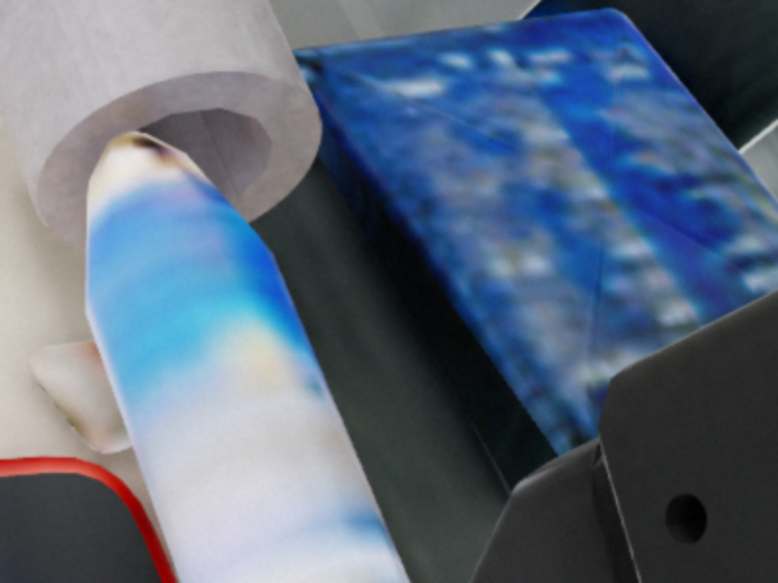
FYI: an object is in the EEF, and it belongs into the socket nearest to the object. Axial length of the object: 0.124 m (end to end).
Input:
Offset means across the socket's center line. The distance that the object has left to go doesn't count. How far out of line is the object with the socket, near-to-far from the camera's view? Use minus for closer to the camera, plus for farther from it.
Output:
-10 mm
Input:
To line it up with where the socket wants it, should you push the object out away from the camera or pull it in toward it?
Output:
Push out
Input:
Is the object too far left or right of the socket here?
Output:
left
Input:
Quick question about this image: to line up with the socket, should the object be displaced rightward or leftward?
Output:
It should be displaced rightward.
